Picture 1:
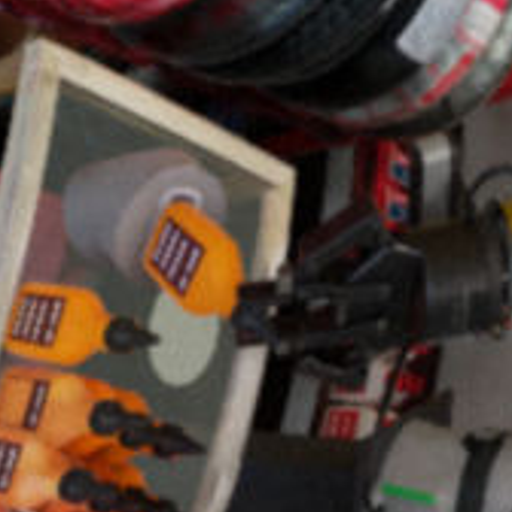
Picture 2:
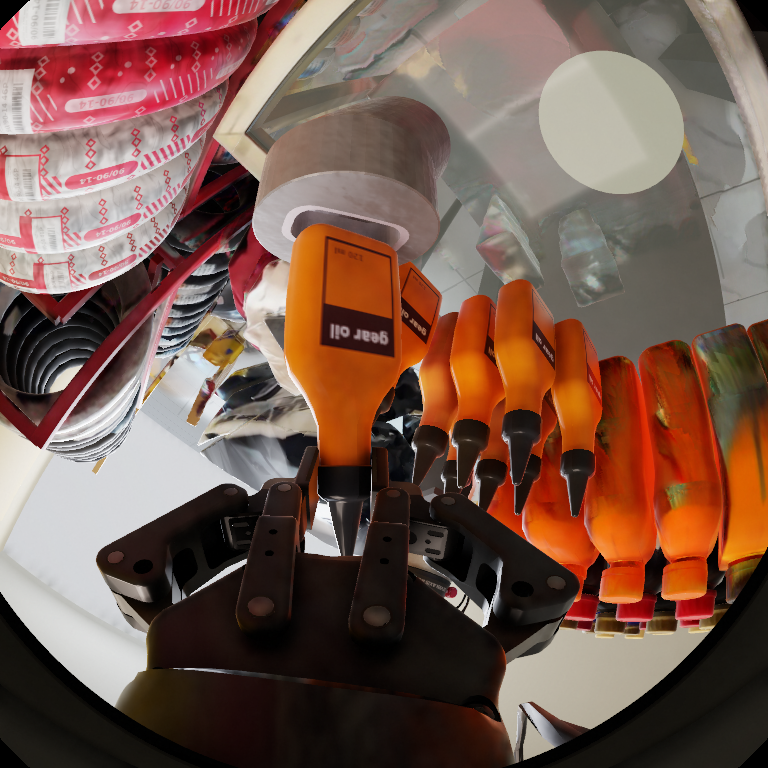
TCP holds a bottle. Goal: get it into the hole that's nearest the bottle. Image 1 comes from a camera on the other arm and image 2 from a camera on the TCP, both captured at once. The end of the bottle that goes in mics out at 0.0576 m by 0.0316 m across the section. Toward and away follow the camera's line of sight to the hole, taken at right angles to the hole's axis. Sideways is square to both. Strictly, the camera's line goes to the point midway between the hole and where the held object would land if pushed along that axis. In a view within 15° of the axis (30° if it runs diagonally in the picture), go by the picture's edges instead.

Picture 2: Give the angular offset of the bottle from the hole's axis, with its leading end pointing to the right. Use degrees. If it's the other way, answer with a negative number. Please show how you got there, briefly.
Leading end at [346, 245]
50 mm back along its center line: [344, 329]
If it were straight, that would be at [343, 332]
The difference has a component of 1.0 px to the right
At about 2.01 px/mm, that's 1.0 / 2.01 = 0.5 mm
Its rear end leans asin(0.5 / 50) = 1° that way, so its leading end points to the left
Answer: -1
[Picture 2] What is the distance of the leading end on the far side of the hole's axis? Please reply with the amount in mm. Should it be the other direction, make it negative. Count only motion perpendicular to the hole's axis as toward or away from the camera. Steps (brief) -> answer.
Picture 2: leading end at [346, 245], hole at [345, 233]
Picture 1: leading end at [167, 235], hole at [172, 230]
Let g be the gap along the axis, d the offset away from picture 2's camera, and s the offset to the right in picture 2
s ≈ 0.5 mm
In picture 2 it looks 7.0 mm out along the axis: 0.84 g + 0.54 d = 7.0
In picture 1 it looks 0.0 mm out along the axis: 0.63 g - 0.47 d + 0.62 s = 0.0
Solving: g = 4.2 mm, d = 6.4 mm
Answer: 6.4
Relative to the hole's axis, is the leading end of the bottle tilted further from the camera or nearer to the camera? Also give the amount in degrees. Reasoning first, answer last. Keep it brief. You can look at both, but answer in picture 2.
Leading end at [346, 245]
50 mm back along its center line: [344, 329]
If it were straight, that would be at [343, 332]
The difference has a component of 2.5 px nearer to the camera
At about 0.59 px/mm, that's 2.5 / 0.59 = 4.2 mm
Its rear end leans asin(4.2 / 50) = 5° that way, so its leading end points further from the camera
Answer: 5° further
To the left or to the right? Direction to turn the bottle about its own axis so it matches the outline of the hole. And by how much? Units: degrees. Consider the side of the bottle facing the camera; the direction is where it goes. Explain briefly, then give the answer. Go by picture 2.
Across its leading end, its midline runs from [300, 232] to [386, 258]
Matched to the hole, that would run from [298, 236] to [389, 255]
So it's rolled about 7° to the right
Answer: 7° left
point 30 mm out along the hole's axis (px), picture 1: [188, 248]
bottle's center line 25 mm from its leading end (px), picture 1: [182, 250]
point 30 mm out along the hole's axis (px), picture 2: [343, 283]
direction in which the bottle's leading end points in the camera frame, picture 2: [-0.02, -0.97, 0.23]
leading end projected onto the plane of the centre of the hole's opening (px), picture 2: [346, 239]
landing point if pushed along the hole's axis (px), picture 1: [165, 232]
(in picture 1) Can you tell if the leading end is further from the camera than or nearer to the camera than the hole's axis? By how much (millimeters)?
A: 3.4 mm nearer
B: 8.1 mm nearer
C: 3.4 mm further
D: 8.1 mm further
A
